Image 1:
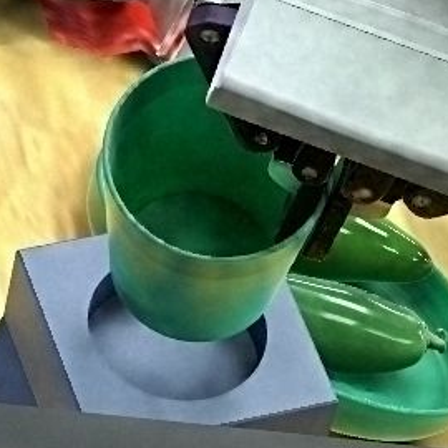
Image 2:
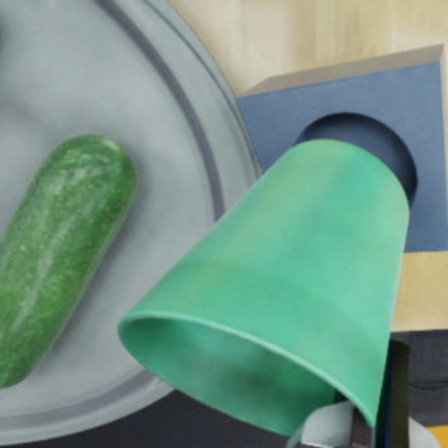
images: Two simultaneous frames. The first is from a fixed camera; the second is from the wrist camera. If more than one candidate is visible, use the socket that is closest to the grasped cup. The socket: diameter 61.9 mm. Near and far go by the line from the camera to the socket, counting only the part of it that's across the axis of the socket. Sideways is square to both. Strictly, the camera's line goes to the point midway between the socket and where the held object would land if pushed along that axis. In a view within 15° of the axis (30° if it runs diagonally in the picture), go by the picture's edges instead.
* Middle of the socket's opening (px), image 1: (177, 325)
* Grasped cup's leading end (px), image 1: (194, 266)
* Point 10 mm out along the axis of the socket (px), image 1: (182, 308)
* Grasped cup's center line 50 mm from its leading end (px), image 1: (208, 202)
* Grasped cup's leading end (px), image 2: (341, 202)
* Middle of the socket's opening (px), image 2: (351, 181)
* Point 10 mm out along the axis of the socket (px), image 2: (346, 191)
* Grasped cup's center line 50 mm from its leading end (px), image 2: (293, 297)
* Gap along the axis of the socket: 28.1 mm
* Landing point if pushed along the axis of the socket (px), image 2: (355, 173)
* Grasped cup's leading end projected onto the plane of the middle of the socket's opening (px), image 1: (181, 314)

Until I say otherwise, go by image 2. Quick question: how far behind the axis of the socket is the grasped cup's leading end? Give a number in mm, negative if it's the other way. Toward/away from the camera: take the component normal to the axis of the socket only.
-5.0

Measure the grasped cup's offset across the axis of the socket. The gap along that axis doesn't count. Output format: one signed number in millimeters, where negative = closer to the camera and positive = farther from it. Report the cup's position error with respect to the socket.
-5.0

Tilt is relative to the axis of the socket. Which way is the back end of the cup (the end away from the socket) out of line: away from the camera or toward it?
Away from the camera

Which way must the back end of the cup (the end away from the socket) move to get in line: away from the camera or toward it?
Toward it
